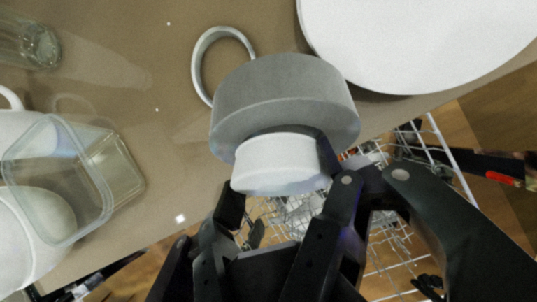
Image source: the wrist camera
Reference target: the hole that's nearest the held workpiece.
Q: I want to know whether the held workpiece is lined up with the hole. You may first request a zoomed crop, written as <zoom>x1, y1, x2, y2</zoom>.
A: <zoom>180, 70, 380, 270</zoom>
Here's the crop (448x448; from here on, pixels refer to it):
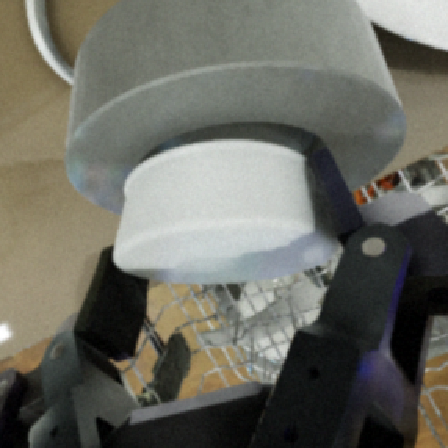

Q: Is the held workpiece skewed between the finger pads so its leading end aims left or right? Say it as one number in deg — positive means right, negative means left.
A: 10

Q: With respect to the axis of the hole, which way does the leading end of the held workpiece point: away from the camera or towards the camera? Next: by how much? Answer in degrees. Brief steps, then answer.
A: If it were straight, the held workpiece would be seen about 66° from end-on
It's seen about 64° from end-on
Its back end leans 66 - 64 = 2° towards the camera, so its leading end points away from the camera
Final answer: away, 2 deg

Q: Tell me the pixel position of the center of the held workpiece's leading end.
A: (220, 186)

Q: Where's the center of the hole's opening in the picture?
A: (232, 177)

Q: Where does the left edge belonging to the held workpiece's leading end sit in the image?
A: (131, 193)

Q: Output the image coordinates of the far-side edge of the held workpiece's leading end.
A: (224, 218)

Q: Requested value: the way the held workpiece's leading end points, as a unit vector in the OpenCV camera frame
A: [-0.04, -0.89, 0.45]

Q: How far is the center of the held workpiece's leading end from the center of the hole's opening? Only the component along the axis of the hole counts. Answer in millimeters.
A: 5.0 mm

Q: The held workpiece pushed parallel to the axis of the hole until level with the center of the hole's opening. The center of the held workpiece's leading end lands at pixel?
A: (218, 174)
